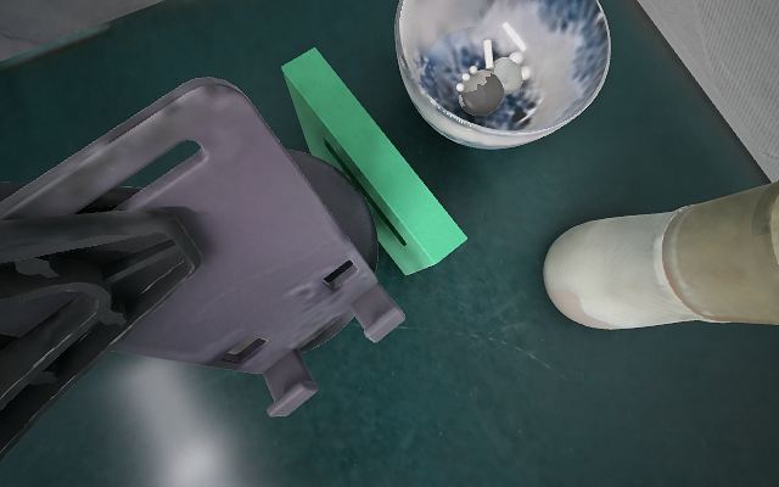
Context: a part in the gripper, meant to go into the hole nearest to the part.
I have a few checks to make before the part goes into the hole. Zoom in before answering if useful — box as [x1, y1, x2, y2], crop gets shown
[120, 70, 470, 420]
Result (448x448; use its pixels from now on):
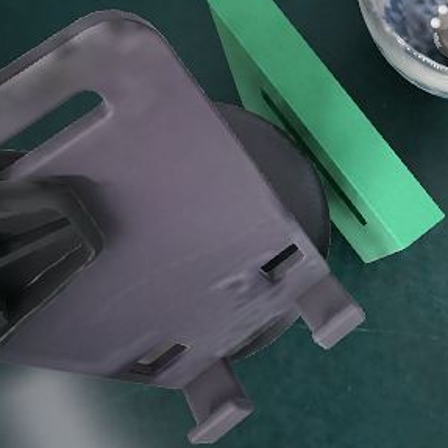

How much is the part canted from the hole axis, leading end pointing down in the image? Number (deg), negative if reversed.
-1.5

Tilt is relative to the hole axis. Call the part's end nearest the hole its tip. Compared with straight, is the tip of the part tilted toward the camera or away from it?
The tip is tilted 3.6° toward the camera.

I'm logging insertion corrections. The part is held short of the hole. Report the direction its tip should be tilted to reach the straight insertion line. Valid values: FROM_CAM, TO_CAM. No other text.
FROM_CAM

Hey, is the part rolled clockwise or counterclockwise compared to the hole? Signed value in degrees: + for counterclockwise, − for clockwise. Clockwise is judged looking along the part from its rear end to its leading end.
-1.2

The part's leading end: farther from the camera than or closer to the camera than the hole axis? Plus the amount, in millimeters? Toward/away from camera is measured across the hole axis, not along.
Unclear from this view: probably between 13.0 mm closer and 1.0 mm closer. I'd look again from closer, or from another side.

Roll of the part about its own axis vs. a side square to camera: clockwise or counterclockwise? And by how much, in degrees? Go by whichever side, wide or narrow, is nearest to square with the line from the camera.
14.4 deg counterclockwise

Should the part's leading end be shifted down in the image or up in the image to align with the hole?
down

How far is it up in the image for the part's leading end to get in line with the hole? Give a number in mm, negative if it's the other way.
-2.7
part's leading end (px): [304, 152]
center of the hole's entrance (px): [312, 156]
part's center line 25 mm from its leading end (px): [243, 197]
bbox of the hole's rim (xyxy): [258, 83, 367, 227]
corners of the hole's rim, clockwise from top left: [258, 83], [367, 222], [363, 227], [261, 97]
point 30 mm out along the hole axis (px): [242, 205]
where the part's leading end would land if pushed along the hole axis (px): [312, 147]
